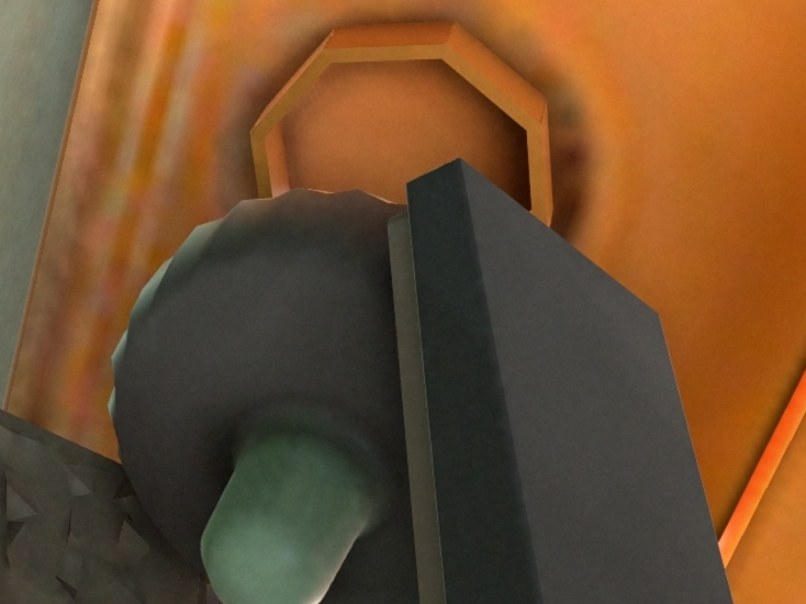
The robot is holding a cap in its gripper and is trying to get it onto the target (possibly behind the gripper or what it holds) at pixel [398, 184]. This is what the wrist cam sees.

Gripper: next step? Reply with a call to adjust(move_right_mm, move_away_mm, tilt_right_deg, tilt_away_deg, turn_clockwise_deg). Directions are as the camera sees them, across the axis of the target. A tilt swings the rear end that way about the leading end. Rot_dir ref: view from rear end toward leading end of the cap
adjust(-2.6, -0.7, 5, -4, 0)
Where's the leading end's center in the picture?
(357, 386)
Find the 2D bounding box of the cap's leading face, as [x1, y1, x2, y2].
[145, 181, 585, 570]
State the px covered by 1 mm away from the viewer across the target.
9.3
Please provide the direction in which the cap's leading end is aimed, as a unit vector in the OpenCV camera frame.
[0.30, -0.45, 0.84]
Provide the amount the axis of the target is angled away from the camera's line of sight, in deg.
26 deg
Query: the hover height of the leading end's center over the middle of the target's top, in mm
35 mm
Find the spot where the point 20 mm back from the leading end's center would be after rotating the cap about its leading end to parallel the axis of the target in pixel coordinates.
(305, 538)
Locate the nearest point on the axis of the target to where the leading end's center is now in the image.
(328, 368)
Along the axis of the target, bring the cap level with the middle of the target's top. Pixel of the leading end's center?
(421, 199)
